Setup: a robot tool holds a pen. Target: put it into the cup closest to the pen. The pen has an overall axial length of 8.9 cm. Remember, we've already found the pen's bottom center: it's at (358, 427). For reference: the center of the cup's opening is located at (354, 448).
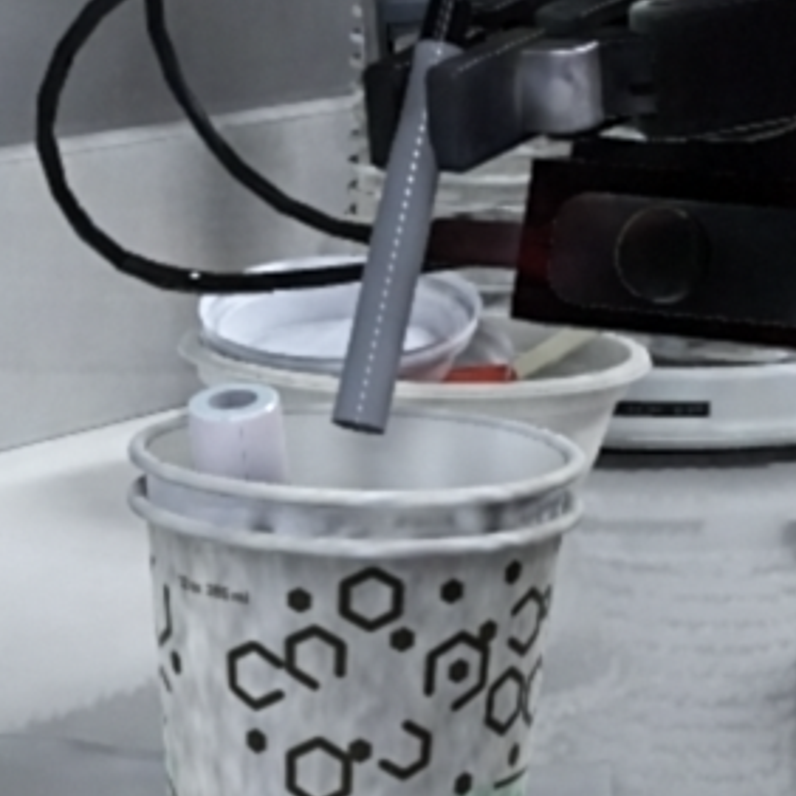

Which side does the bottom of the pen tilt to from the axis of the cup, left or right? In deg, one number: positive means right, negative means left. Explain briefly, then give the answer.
Bottom at (358, 427)
50 mm back along its center line: (410, 184)
If it were straight, that would be at (367, 174)
The difference has a component of 44.3 px right
At about 5.11 px/mm, that's 44.3 / 5.11 = 8.7 mm
Its tail end leans asin(8.7 / 50) = 10° that way, so its bottom points left
So: -10
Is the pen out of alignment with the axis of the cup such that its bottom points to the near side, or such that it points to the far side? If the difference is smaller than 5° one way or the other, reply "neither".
Near side
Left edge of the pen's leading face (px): (330, 421)
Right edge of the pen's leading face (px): (385, 432)
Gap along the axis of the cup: 4.3 mm
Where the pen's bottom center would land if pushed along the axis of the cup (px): (357, 448)
